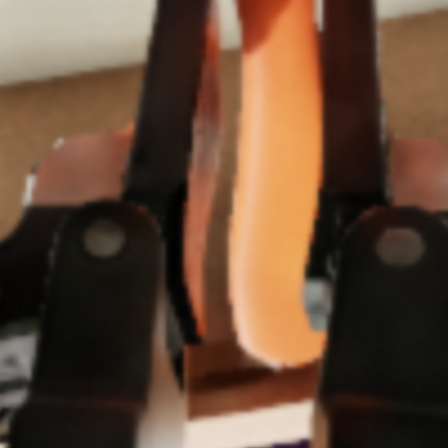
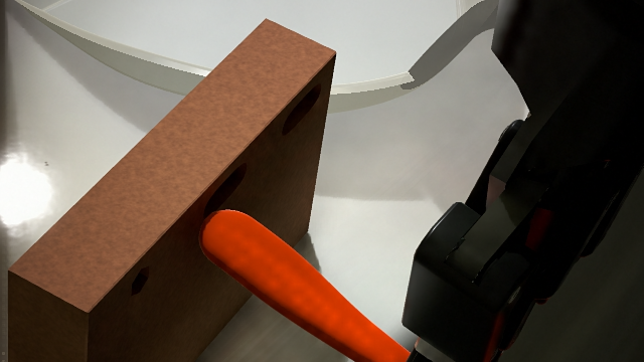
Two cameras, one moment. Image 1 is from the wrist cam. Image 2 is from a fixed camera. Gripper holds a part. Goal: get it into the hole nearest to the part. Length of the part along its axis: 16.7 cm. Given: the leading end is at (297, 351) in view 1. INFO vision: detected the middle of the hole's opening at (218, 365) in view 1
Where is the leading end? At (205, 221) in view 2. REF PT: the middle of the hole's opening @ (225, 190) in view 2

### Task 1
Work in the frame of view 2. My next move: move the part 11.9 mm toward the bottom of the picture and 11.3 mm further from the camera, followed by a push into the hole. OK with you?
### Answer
Not yet. That move goes the wrong way. Swing the part's rear end 8 degrees toward the top of the picture and 6 degrees nearer to the camera, pivoting on its leading end. Move the part 11.9 mm toward the top of the picture and 11.3 mm further from the camera. Then slide it straight in.
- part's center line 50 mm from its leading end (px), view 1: (284, 208)
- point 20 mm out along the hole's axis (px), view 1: (206, 333)
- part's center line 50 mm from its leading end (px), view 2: (330, 309)
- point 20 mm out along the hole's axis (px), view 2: (276, 216)
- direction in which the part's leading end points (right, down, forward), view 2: [-0.81, -0.56, 0.19]
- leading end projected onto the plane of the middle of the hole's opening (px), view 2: (198, 217)
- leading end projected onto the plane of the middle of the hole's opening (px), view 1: (297, 355)
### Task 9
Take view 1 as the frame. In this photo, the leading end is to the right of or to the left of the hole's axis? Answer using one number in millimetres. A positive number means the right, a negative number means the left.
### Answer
16.3
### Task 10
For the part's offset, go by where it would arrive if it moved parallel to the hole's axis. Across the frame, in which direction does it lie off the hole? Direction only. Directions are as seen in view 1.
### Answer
right
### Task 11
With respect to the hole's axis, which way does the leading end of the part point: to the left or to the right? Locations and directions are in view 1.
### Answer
left
